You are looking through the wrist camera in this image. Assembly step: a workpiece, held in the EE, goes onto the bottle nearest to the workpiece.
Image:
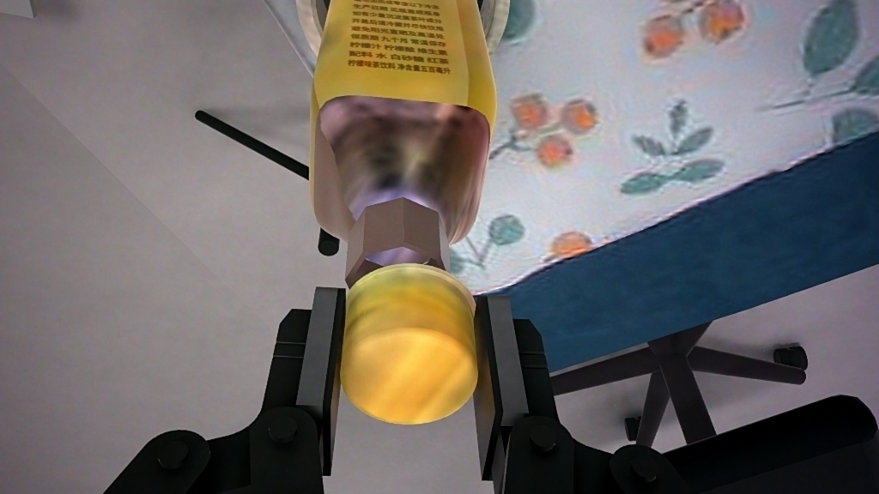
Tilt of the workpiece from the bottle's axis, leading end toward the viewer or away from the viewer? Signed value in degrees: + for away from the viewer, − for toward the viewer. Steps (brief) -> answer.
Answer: If it were straight, the workpiece would be seen about 44° from end-on
It's seen about 43° from end-on
Its back end leans 44 - 43 = 1° toward the viewer, so its leading end points away from the viewer
Answer: 1
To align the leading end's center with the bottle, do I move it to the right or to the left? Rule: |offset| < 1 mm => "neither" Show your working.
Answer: Leading end at [409, 314], bottle at [398, 283]
Gap along the axis ≈ 9.2 mm
Pushed straight on, it lands at [409, 288]
Its miss has a component of 10.8 px to the right
Scale that way ≈ 3.97 px/mm
Offset = 10.8 / 3.97 = 2.7 mm
Answer: Left
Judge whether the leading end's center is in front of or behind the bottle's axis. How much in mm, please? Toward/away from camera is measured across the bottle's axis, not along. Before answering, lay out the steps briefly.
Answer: Leading end at [409, 314], bottle at [398, 283]
Gap along the axis ≈ 9.2 mm
Pushed straight on, it lands at [409, 288]
Its miss has a component of 5.6 px away from the viewer
Scale that way ≈ 2.95 px/mm
Offset = 5.6 / 2.95 = 1.9 mm
Answer: Behind, 1.9 mm
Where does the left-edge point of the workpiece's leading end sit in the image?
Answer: [342, 314]
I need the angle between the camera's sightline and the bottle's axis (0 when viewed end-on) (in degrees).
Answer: 42°
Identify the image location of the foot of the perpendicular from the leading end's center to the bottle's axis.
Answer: [398, 308]
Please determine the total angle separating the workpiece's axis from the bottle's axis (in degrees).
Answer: 1°
